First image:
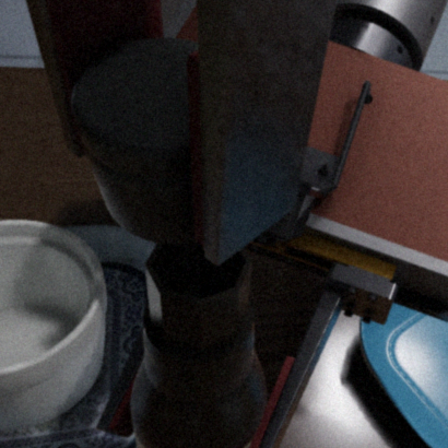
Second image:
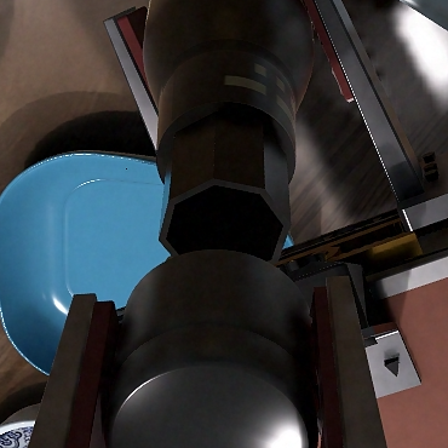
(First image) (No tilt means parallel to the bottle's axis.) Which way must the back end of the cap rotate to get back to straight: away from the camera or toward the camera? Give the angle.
Away from the camera, 6°

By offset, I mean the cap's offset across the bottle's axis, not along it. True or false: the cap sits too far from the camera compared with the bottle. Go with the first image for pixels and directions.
False

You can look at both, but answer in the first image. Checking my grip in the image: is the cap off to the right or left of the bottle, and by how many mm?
Left, 3.1 mm

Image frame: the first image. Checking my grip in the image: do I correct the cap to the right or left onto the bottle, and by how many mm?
Right, 3.1 mm

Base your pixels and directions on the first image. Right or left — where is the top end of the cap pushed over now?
It is pushed over to the left.

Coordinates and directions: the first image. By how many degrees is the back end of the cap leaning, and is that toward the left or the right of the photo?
6°, toward the left.
